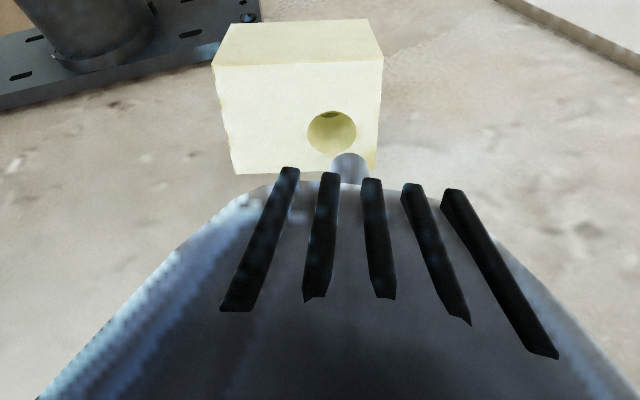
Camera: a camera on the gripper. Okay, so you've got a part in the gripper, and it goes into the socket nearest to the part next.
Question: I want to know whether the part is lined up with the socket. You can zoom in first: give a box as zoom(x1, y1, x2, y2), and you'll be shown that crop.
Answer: zoom(230, 90, 430, 290)
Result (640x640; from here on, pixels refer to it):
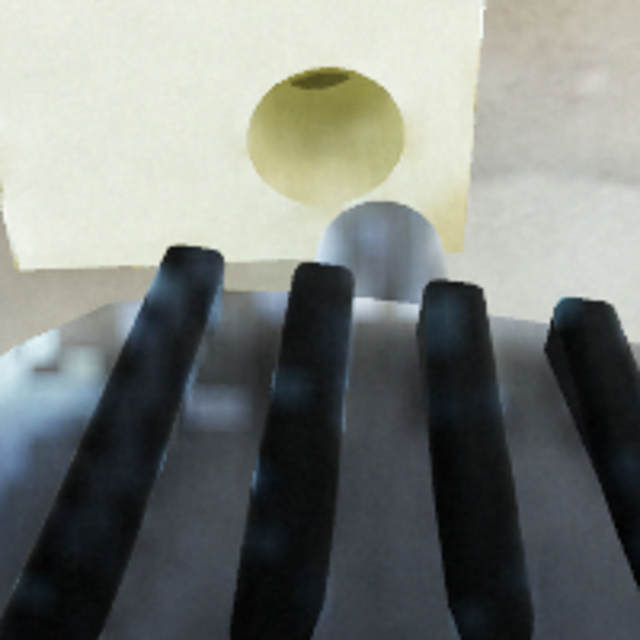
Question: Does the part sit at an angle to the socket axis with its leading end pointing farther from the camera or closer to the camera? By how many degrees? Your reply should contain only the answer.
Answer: farther, 14 deg
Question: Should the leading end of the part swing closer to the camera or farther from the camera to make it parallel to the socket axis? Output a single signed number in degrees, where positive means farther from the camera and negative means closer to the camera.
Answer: -14
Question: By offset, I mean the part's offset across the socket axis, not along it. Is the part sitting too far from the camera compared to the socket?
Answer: Yes
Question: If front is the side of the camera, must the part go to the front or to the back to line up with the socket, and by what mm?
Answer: To the front, 7.1 mm.
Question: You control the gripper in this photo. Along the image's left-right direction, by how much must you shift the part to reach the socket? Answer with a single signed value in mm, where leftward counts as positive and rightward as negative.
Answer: +3.7 mm
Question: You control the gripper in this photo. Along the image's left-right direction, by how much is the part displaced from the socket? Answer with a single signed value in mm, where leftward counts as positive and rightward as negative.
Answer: -3.7 mm
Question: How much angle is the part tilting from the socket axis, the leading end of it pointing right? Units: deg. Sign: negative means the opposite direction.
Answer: 4
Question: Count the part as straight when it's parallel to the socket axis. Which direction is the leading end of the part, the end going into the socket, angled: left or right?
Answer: right
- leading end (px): (380, 256)
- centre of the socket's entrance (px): (325, 139)
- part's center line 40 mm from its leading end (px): (372, 497)
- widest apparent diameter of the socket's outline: 159 px
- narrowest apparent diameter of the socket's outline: 138 px
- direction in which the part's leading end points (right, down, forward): [0.08, -0.45, 0.89]
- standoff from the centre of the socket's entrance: 10.2 mm
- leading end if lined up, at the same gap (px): (332, 198)
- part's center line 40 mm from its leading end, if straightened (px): (432, 604)
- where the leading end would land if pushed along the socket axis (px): (371, 196)
